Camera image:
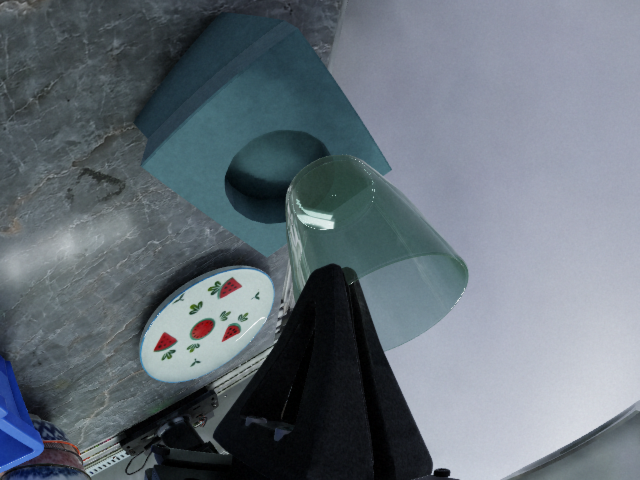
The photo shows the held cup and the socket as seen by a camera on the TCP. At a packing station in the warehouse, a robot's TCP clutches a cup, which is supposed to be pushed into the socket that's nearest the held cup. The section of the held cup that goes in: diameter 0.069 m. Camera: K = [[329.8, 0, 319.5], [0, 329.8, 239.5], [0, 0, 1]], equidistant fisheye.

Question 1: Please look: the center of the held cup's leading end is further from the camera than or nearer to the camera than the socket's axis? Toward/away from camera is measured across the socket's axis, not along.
further
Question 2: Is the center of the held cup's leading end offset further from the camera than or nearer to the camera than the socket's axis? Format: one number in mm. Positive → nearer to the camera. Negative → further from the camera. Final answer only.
-17.7
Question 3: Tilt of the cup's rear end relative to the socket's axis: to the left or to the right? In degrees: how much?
1.0° left
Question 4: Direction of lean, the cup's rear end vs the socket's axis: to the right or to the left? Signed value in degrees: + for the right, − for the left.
-1.0
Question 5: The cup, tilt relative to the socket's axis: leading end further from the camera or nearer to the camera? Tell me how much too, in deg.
0.5° further
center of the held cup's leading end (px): (331, 194)
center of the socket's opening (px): (281, 180)
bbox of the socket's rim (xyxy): [224, 130, 334, 223]
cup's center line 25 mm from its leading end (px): (344, 219)
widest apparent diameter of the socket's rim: 112 px
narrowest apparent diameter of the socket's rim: 90 px
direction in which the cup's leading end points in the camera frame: [-0.27, -0.69, 0.67]
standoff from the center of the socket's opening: 10.8 mm
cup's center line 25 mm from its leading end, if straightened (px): (345, 219)
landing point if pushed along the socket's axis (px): (326, 184)
